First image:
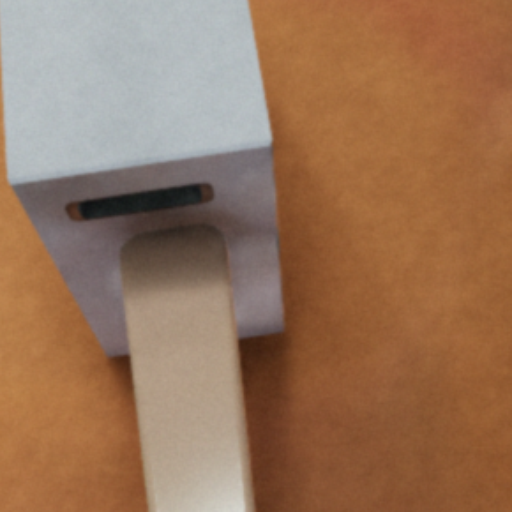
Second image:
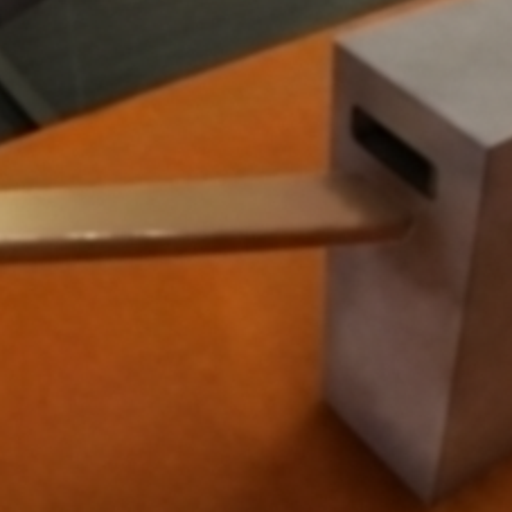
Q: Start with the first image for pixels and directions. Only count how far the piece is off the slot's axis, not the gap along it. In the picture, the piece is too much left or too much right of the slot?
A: Too much right

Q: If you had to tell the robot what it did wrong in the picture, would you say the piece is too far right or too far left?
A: I'd say it's too far right.

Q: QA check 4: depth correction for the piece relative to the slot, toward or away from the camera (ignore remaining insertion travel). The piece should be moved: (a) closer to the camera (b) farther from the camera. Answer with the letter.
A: a

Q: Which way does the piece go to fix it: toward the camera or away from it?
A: Toward the camera, 4.9 mm.

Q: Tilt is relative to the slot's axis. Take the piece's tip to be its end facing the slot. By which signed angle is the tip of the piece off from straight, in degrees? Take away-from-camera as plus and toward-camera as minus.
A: +21°

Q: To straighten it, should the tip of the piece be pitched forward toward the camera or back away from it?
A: The tip should be pitched forward toward the camera.

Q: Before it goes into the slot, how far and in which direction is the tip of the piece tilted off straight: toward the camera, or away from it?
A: 21° away from the camera
